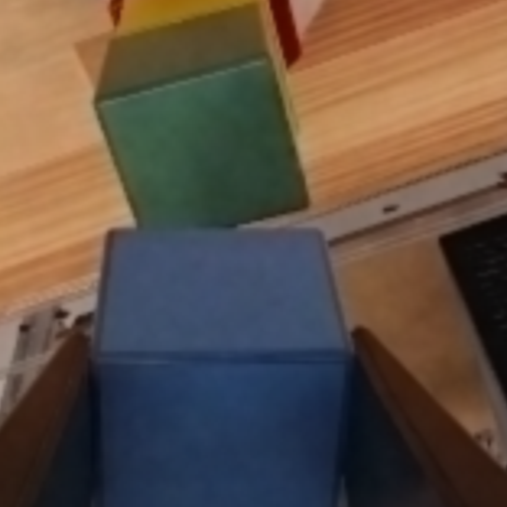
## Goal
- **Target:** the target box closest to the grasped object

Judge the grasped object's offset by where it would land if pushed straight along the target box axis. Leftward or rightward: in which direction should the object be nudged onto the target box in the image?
Leftward

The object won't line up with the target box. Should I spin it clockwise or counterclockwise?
Spin it 16° counterclockwise.

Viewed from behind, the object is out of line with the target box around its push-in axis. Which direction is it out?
Clockwise

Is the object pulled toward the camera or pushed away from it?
pushed

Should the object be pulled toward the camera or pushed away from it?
pulled
